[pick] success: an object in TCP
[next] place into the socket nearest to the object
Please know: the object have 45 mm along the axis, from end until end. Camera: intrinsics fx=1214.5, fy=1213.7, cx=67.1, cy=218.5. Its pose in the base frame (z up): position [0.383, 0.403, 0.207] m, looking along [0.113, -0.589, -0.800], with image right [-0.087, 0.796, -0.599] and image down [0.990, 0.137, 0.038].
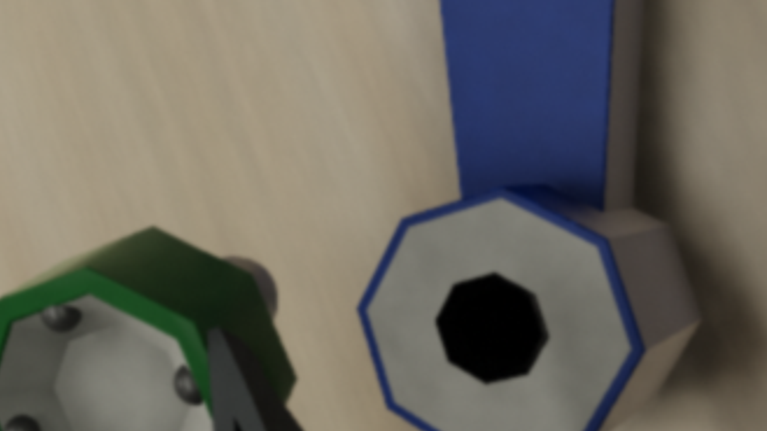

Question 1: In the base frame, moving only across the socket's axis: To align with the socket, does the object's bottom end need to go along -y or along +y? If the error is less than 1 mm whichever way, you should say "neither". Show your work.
Move toward the bottom of the picture ≈ 12.8 mm, along [0.92, 0.40, 0.00]
Move to the far side ≈ -23.5 mm, along [0.40, -0.92, 0.00]
y: 12.8 × 0.4 + -23.5 × -0.92 = 26.7 mm
So: +y

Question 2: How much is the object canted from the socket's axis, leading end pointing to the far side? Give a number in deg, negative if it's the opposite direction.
5

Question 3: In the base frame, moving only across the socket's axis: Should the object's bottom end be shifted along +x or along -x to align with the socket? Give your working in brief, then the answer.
Move toward the bottom of the picture ≈ 12.8 mm, along [0.92, 0.40, 0.00]
Move to the far side ≈ -23.5 mm, along [0.40, -0.92, 0.00]
x: 12.8 × 0.92 + -23.5 × 0.4 = 2.4 mm
So: +x

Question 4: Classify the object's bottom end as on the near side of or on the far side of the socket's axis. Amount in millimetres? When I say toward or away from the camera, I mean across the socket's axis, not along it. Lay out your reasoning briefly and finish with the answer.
Leading end at (243, 291), socket at (490, 328)
Gap along the axis ≈ 21.4 mm
Pushed straight in, it lands at (313, 279)
Its miss has a component of 157.1 px to the far side
Scale that way ≈ 6.68 px/mm
Offset = 157.1 / 6.68 = 23.5 mm
So: far side, 23.5 mm

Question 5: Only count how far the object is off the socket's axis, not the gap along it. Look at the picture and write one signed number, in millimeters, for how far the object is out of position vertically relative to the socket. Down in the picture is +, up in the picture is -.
-12.8 mm

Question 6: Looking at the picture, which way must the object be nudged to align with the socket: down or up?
Down

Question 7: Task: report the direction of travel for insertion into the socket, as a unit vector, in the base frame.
[0.00, 0.00, -1.00]

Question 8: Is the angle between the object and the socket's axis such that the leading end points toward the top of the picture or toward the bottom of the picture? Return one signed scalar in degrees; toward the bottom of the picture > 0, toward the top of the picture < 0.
-13

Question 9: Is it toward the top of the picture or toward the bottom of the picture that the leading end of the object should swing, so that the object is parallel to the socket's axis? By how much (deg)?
down, 13 degrees

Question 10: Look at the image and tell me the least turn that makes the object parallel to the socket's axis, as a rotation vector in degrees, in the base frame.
[10, -10, 0]

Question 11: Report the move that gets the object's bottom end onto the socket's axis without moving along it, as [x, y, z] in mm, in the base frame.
[2.4, 26.7, 0.0]

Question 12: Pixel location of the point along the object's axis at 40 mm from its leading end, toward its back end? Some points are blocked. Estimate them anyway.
(116, 399)

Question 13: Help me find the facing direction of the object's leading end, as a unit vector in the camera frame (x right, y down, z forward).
[0.46, -0.24, 0.85]

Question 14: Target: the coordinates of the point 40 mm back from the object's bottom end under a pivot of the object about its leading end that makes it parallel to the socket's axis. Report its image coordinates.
(65, 323)
